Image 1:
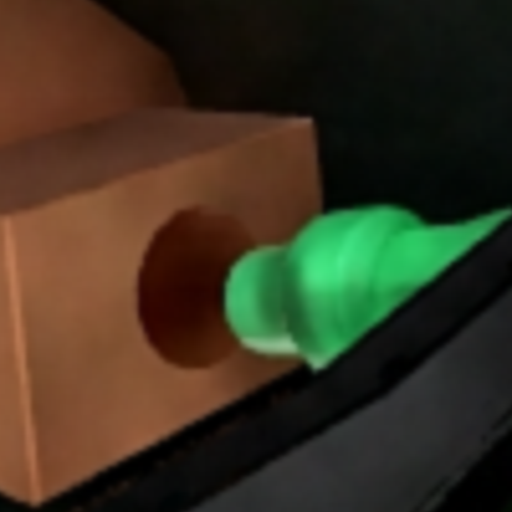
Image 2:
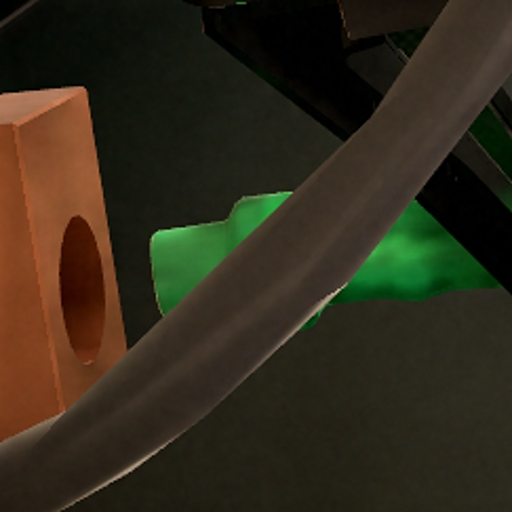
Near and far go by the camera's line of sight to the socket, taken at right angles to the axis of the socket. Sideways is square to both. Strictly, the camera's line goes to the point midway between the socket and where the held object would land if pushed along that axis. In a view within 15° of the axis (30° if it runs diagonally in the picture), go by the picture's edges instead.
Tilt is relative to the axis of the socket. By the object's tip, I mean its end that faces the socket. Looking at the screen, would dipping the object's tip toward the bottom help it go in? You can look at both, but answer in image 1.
No

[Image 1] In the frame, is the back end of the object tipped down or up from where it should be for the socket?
up

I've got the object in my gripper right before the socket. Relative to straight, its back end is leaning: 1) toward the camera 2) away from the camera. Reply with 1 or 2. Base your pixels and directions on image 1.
1

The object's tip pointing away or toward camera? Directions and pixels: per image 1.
away

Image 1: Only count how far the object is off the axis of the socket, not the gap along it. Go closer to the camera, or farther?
Farther.
